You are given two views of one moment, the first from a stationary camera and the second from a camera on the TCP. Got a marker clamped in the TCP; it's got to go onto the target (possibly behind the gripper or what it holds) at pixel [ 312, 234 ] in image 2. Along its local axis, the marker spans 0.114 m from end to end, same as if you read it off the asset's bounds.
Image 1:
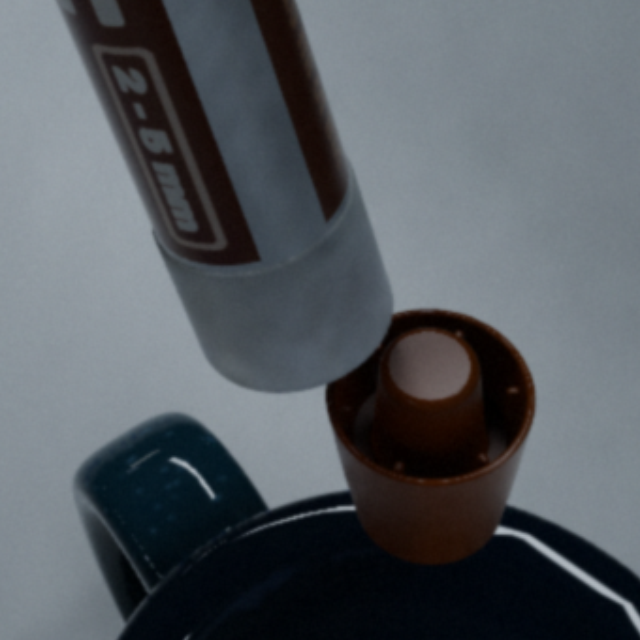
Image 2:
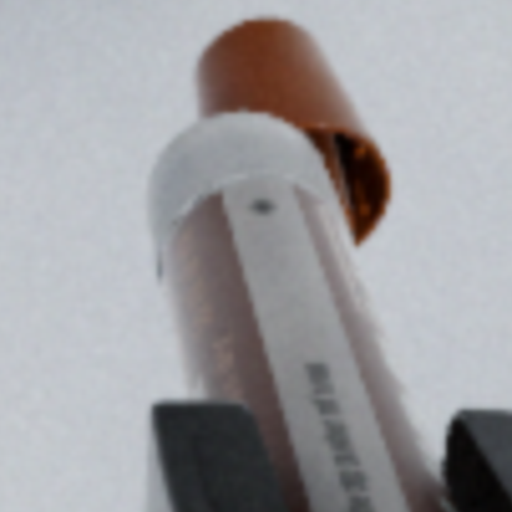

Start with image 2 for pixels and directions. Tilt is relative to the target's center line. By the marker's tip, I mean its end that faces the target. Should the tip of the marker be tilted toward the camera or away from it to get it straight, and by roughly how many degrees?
Toward the camera, 15°
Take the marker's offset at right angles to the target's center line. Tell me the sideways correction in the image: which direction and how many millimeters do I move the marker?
Right, 6.0 mm
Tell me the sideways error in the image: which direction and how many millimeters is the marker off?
Left, 6.0 mm
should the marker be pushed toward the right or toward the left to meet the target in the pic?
toward the right
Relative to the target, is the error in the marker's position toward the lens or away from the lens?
Toward the lens
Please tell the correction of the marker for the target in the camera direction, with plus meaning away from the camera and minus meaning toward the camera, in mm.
+10.4 mm
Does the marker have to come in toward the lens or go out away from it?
out
